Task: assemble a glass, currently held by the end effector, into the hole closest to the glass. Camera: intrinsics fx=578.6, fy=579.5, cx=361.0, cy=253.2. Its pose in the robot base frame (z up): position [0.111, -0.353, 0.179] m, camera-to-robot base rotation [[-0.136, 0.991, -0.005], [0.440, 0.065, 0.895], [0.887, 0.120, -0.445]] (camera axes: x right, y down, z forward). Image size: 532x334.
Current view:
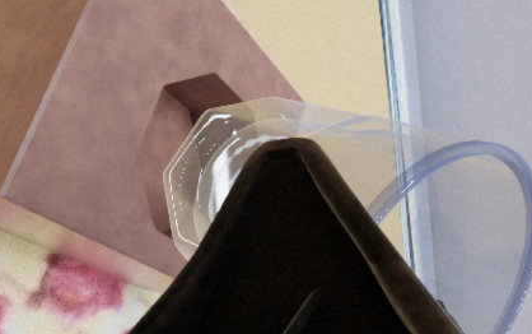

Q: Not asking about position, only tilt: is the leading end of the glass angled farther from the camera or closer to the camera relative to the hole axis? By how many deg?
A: Farther, 17.9°

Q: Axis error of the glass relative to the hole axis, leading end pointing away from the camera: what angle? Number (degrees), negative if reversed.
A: 17.9

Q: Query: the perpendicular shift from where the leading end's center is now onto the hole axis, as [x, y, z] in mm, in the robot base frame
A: [-6.6, 12.6, 0.0]

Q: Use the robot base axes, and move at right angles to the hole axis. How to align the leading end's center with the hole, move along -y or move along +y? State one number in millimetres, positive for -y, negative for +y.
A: -13

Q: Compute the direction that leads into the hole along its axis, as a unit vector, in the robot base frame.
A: [0.00, 0.00, -1.00]

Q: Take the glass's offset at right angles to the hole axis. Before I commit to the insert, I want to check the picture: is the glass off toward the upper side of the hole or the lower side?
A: It's off toward the lower side in the picture.

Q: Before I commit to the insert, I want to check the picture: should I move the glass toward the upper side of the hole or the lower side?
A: Move it toward the upper side in the picture.

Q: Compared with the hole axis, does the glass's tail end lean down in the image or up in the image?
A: Down

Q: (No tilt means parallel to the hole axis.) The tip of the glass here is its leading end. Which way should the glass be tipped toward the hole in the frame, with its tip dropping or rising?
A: dropping

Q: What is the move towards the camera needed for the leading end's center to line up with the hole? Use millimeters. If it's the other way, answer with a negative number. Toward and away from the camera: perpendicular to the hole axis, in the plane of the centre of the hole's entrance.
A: -13

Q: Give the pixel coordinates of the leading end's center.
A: (244, 184)

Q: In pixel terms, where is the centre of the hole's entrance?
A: (208, 165)

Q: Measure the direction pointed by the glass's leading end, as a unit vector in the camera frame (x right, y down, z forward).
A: [-0.66, -0.40, 0.64]

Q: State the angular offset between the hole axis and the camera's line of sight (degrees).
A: 48.1°

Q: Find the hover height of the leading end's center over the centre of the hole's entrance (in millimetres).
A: 25 mm

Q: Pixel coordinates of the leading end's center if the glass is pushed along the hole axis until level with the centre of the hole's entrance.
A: (176, 179)

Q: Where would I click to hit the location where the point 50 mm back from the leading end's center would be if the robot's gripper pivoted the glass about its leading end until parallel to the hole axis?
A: (416, 199)
